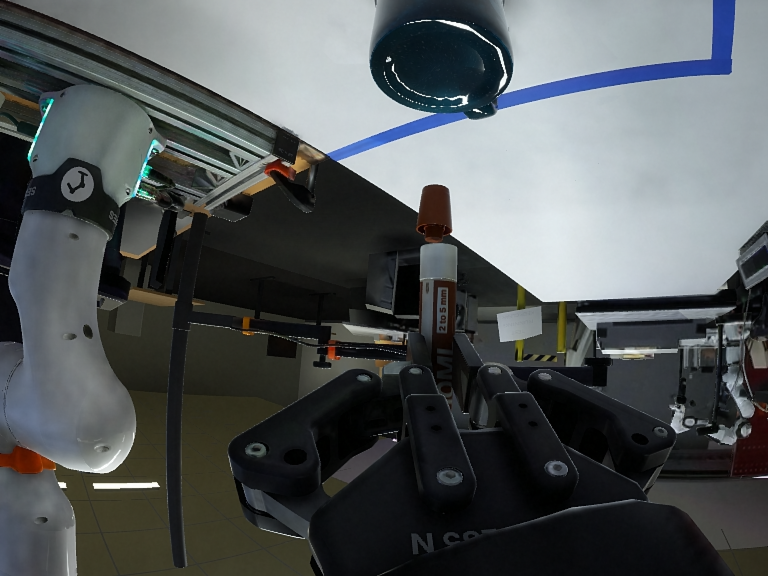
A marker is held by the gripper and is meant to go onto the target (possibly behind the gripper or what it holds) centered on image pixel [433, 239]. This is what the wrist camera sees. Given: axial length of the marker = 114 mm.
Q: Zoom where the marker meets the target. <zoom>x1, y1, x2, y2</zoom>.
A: <zoom>380, 210, 490, 320</zoom>
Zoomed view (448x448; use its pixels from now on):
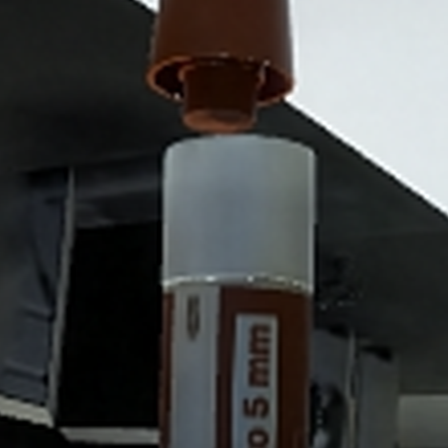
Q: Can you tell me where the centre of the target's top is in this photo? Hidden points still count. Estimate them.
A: [219, 121]
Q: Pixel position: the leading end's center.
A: [239, 152]
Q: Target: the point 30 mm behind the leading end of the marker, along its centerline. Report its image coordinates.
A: [234, 404]
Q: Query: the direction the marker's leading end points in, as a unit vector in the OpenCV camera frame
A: [0.04, -0.99, 0.13]
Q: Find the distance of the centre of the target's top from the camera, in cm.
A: 18.4 cm
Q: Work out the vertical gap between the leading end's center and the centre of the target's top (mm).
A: 5.9 mm
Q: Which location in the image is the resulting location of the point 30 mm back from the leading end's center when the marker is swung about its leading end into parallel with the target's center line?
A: [226, 402]
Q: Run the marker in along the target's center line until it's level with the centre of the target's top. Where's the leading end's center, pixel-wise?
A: [241, 106]
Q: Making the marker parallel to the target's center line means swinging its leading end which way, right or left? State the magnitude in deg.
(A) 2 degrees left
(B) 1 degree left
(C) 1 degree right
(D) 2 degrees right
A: D
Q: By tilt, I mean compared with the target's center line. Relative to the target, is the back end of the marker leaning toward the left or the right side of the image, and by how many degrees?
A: Toward the right side, 2 degrees
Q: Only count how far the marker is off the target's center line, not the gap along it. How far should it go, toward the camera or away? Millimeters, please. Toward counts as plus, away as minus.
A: -5.9 mm
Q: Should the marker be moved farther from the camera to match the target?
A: Yes
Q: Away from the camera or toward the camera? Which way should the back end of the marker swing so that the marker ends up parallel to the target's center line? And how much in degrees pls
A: toward, 4 degrees
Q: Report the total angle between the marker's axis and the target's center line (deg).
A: 4 degrees
